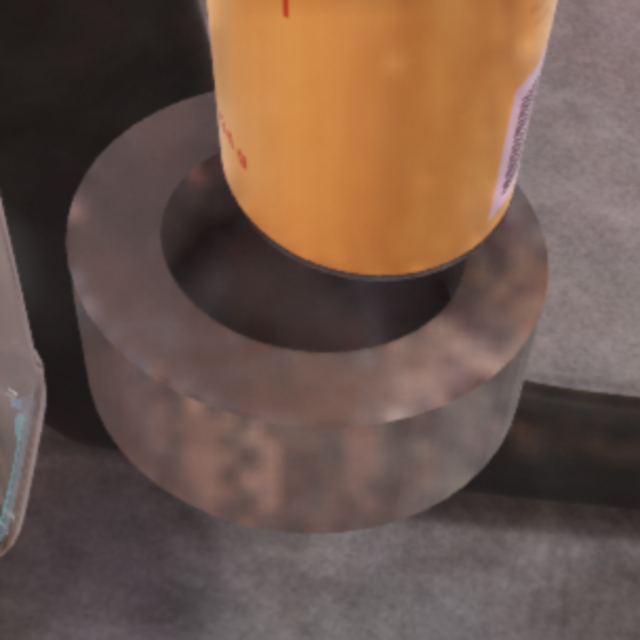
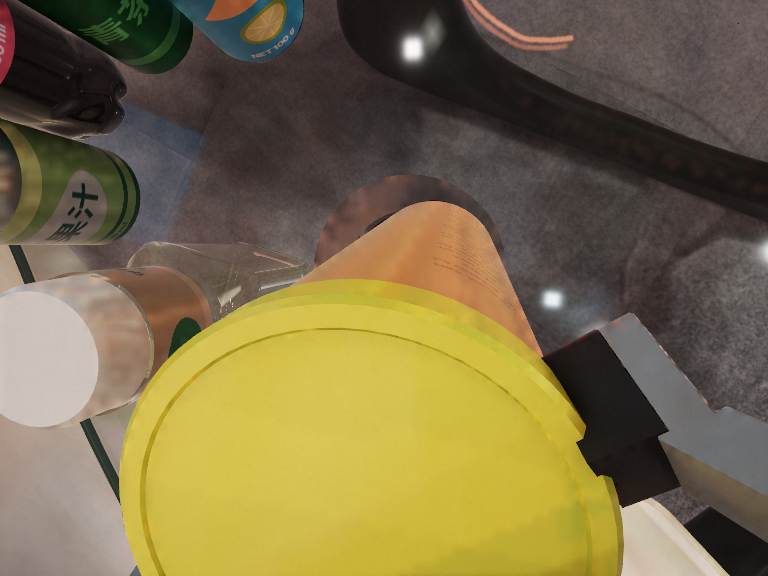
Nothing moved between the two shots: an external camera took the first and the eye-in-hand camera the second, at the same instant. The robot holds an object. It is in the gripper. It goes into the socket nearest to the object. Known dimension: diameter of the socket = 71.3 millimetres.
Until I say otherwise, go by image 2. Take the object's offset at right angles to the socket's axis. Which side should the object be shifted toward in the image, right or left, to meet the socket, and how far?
Left, 13.8 mm

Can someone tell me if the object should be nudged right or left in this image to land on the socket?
It should be nudged left.

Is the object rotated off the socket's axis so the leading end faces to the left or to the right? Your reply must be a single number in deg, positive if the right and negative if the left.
4

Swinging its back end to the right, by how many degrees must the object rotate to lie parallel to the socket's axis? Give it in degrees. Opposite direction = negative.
4

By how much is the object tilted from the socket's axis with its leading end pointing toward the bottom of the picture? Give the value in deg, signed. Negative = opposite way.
-9

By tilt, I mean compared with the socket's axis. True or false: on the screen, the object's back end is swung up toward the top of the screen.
False

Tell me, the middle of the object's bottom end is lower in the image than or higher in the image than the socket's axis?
Higher

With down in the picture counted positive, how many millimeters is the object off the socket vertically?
-5.7 mm
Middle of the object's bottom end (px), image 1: [371, 160]
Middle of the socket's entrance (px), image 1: [317, 237]
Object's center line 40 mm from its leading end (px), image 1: [380, 36]
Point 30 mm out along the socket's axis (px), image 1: [322, 140]
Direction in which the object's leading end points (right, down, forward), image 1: [-0.19, 0.40, 0.90]
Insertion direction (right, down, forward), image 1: [-0.20, 0.55, 0.81]
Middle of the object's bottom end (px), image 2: [432, 263]
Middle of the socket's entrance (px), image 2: [408, 272]
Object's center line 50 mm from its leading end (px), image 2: [426, 285]
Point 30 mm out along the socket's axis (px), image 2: [406, 275]
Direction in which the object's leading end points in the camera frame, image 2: [0.16, -0.24, 0.96]
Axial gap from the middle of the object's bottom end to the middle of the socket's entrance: 17.3 mm
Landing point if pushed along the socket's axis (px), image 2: [432, 262]
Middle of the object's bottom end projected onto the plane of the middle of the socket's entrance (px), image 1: [366, 213]

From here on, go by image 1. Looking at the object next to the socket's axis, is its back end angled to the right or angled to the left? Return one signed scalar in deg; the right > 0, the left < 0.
-1
